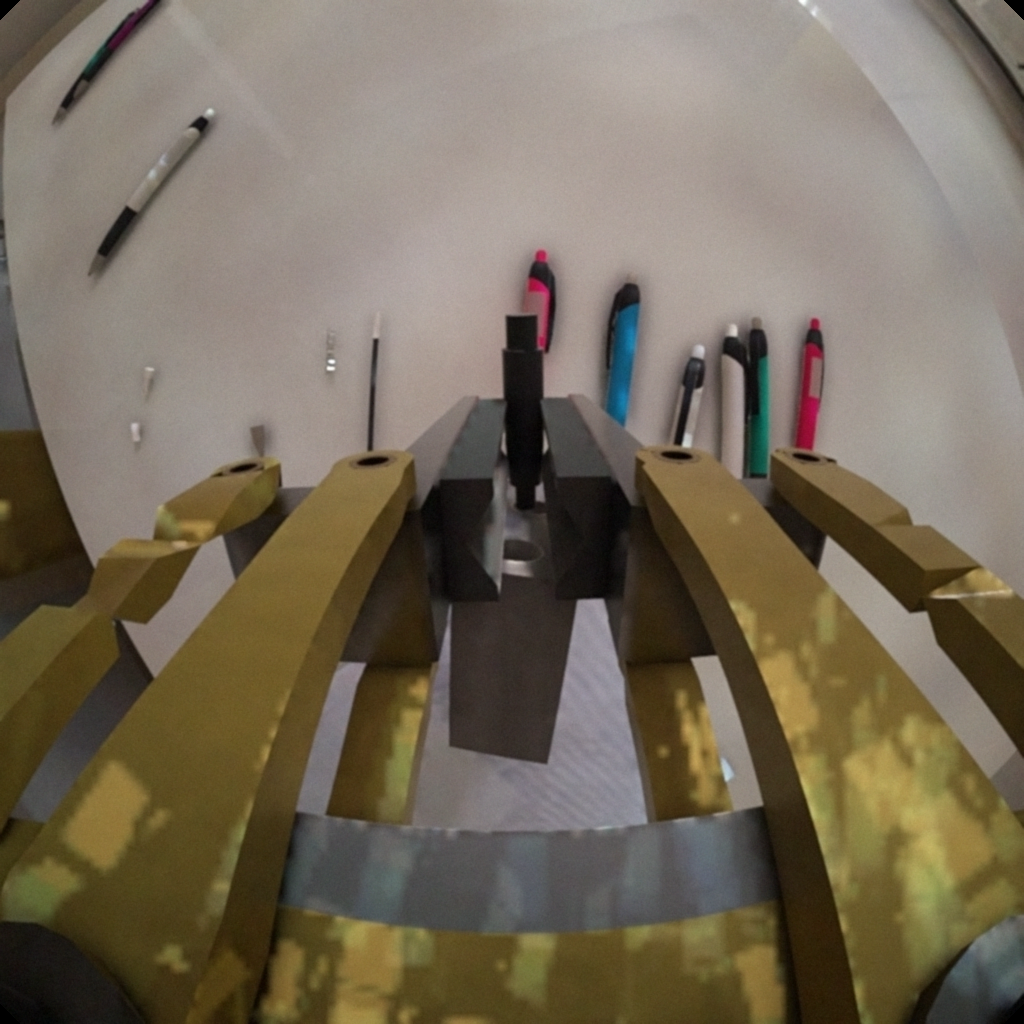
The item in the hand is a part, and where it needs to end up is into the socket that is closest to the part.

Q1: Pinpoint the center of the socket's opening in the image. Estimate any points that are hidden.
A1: [533, 507]
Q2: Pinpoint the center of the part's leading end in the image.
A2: [525, 505]
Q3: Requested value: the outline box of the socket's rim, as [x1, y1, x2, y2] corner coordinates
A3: [512, 500, 554, 514]
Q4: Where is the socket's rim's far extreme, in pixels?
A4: [534, 500]
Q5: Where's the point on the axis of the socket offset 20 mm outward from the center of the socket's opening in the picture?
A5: [540, 440]
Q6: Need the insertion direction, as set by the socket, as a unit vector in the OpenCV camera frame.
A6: [-0.08, 0.93, 0.35]
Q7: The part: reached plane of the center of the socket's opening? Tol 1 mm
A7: yes
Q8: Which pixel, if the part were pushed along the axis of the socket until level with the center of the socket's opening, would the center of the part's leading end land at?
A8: [525, 508]
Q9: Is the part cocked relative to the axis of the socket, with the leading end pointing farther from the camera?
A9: yes
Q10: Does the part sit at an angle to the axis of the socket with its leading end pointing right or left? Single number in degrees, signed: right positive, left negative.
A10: 6
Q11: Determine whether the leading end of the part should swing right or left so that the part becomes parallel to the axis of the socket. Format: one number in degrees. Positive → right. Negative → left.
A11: -6
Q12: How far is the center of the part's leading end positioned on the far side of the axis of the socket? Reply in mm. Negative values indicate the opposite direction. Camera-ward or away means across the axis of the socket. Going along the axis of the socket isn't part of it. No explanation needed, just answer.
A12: -2
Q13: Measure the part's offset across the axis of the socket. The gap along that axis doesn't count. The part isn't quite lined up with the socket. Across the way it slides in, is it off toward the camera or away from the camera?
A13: toward
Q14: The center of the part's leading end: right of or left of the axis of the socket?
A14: left
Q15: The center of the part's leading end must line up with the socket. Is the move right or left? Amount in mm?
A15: right, 2 mm
